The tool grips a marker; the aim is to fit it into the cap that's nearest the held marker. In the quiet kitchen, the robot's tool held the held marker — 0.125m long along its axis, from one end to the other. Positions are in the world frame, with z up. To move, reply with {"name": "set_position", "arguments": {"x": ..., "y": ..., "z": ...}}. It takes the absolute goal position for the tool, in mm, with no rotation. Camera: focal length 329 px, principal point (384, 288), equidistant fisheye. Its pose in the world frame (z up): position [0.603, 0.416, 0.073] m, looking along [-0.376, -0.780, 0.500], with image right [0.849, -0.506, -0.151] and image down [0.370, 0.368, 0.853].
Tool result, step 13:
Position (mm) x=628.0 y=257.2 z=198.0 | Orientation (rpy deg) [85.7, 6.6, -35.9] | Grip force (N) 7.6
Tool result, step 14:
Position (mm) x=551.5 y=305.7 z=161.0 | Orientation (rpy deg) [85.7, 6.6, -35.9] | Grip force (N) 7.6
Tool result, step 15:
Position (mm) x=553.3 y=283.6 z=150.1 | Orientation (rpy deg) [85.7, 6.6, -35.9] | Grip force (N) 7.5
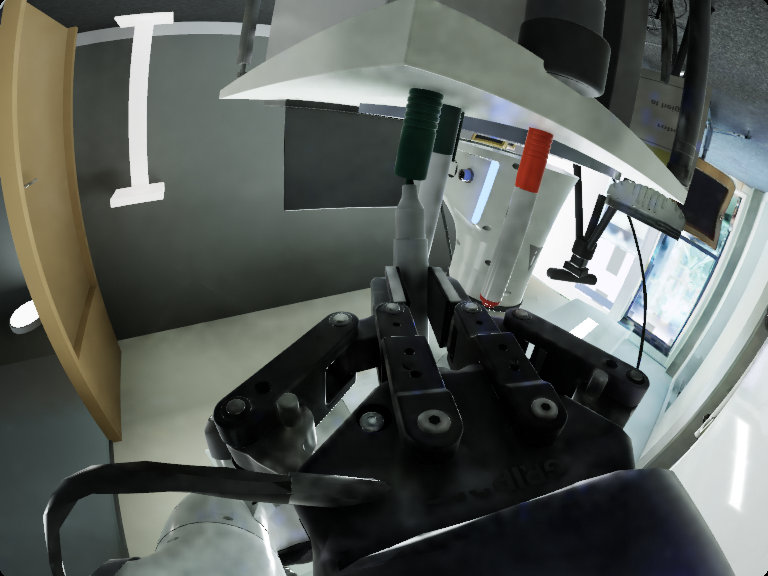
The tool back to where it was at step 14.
{"name": "set_position", "arguments": {"x": 551.5, "y": 305.7, "z": 161.0}}

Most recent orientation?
[85.7, 6.6, -35.9]
